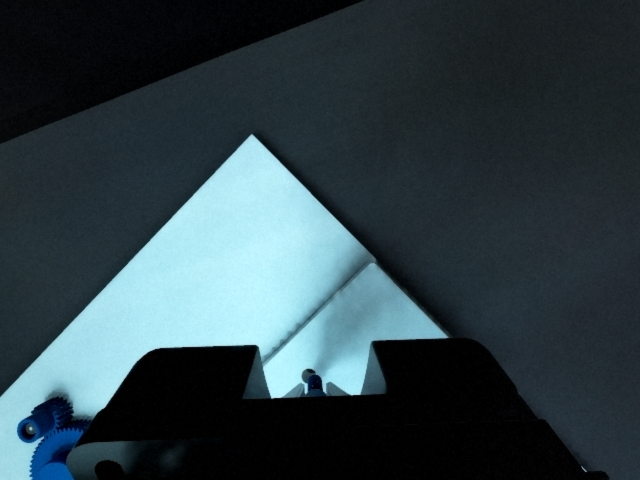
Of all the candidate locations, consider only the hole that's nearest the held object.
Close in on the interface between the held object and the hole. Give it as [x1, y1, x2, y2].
[270, 350, 370, 450]
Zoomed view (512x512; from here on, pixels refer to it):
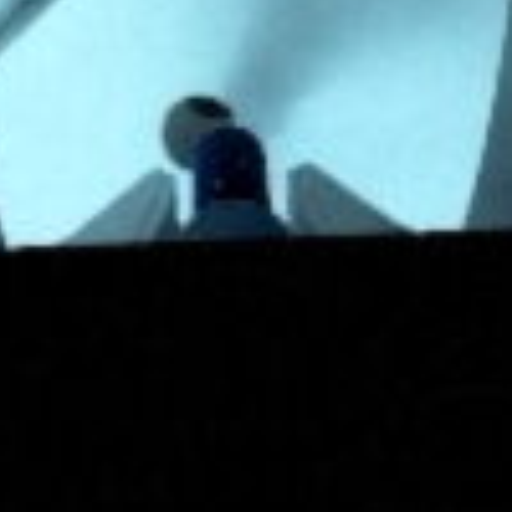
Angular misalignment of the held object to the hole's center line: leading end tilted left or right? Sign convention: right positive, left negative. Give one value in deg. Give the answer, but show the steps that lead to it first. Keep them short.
Leading end at (228, 161)
10 mm back along its center line: (230, 207)
If it were straight, that would be at (218, 206)
The difference has a component of 12.5 px right
At about 9.61 px/mm, that's 12.5 / 9.61 = 1.3 mm
Its rear end leans asin(1.3 / 10) = 7° that way, so its leading end points left
=> -7
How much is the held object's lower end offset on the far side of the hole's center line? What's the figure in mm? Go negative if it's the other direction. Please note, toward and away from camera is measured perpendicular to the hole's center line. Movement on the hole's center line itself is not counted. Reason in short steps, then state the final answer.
Leading end at (228, 161), hole at (200, 134)
Gap along the axis ≈ 6.6 mm
Pushed straight in, it lands at (235, 133)
Its miss has a component of 11.3 px to the near side
Scale that way ≈ 8.55 px/mm
Offset = 11.3 / 8.55 = 1.3 mm
=> -1.3
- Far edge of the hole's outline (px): (190, 172)
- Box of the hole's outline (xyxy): [161, 95, 238, 173]
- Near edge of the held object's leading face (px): (238, 124)
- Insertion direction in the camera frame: [0.09, 0.00, 1.00]
